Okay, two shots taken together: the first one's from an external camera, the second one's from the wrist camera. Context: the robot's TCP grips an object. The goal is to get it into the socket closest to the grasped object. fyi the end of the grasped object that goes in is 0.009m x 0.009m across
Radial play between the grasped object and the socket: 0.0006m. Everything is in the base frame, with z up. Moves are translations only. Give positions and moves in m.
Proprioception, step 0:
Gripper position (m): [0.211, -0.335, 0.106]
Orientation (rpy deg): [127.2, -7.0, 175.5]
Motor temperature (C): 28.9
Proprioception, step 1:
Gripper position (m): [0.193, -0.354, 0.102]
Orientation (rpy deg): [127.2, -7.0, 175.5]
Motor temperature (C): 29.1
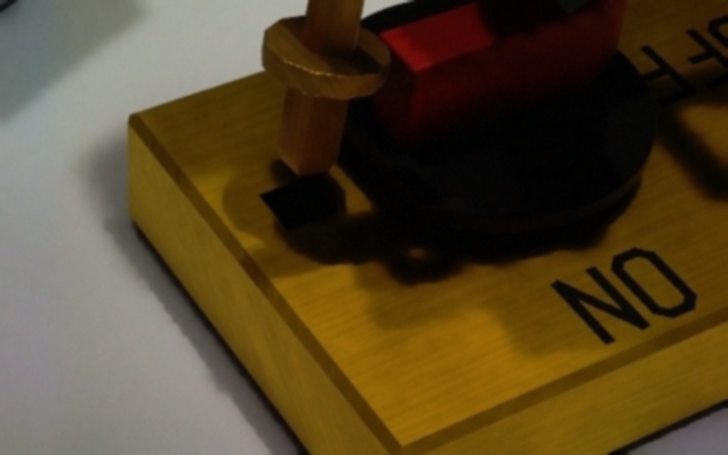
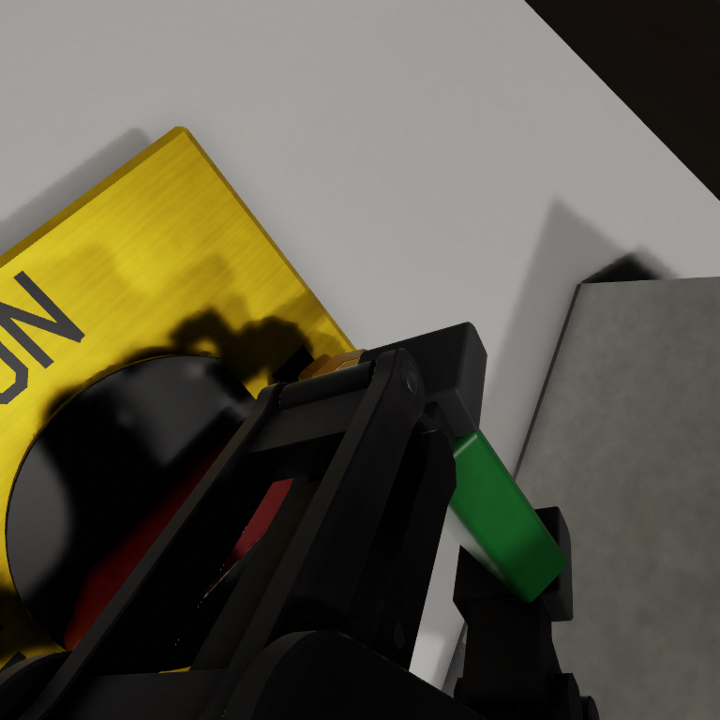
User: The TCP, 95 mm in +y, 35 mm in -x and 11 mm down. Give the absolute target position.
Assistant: [0.158, -0.259, 0.091]
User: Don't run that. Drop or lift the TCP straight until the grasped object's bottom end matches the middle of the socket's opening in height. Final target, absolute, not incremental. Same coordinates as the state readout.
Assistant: [0.193, -0.354, 0.090]
